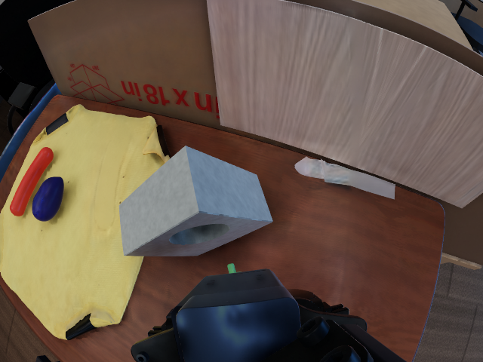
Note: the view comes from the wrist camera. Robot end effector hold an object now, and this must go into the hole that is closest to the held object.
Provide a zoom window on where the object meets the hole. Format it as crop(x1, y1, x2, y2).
crop(120, 172, 310, 362)
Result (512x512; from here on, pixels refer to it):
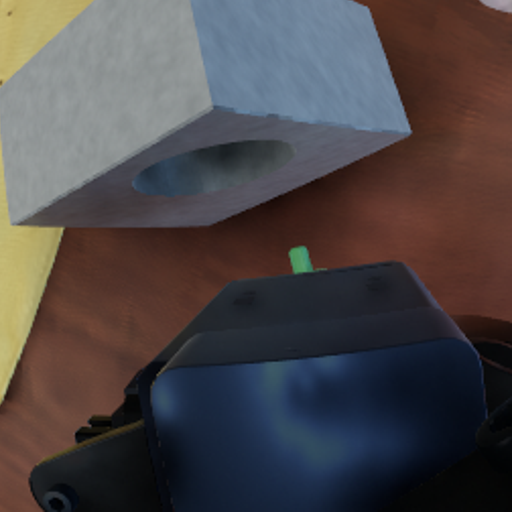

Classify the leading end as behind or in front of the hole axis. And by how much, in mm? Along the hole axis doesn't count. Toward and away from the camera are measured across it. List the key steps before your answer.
Leading end at [297, 248], hole at [214, 170]
Gap along the axis ≈ 22.8 mm
Pushed straight in, it lands at [272, 158]
Its miss has a component of 1.3 px away from the viewer
Scale that way ≈ 1.08 px/mm
Offset = 1.3 / 1.08 = 1.2 mm
=> behind, 1.2 mm

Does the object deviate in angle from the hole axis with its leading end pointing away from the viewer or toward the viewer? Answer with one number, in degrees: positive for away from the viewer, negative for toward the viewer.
6

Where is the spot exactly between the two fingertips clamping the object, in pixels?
[342, 369]

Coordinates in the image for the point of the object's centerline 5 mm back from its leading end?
[302, 267]

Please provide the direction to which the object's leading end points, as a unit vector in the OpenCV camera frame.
[-0.27, -0.81, 0.52]

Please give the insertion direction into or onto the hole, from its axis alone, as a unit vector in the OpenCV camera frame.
[-0.27, -0.86, 0.43]

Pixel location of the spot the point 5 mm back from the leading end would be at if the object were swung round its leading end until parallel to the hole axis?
[302, 268]
